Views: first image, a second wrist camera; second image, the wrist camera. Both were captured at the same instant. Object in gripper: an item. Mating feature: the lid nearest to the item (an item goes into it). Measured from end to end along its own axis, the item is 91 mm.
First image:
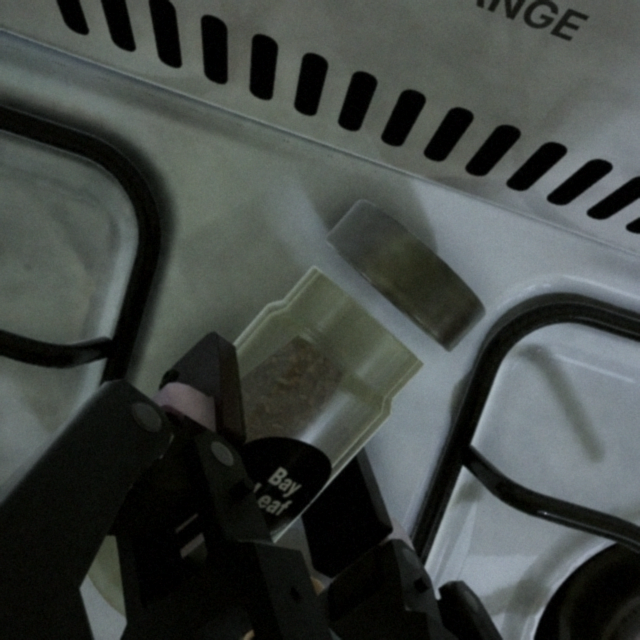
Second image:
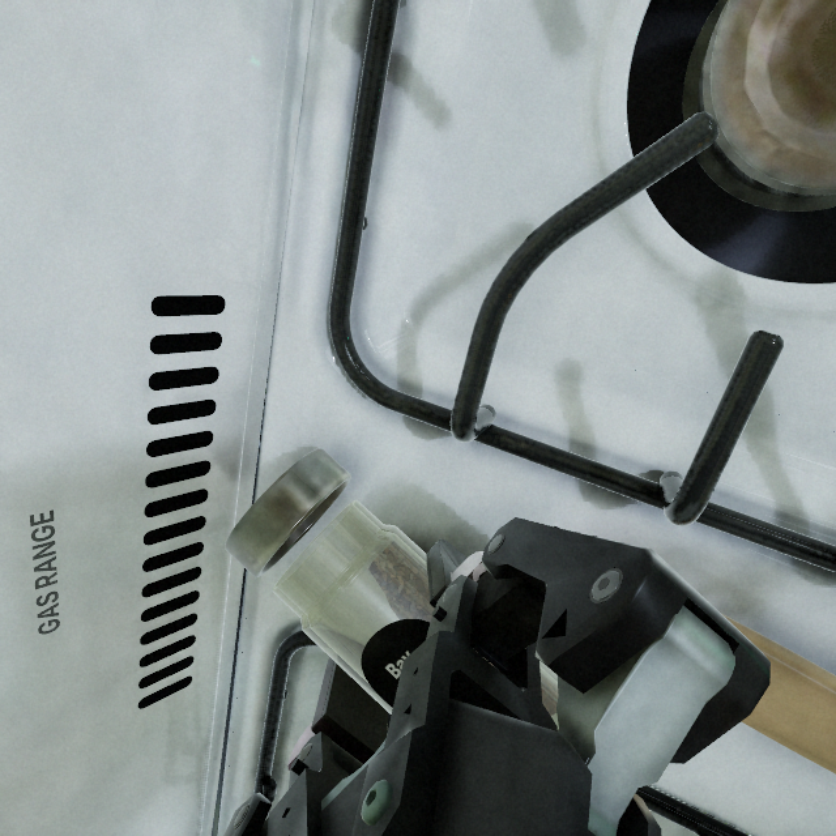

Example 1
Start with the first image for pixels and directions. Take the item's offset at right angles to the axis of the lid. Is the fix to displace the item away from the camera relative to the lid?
Yes
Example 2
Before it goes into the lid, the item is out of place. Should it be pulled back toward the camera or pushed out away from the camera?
Pushed out
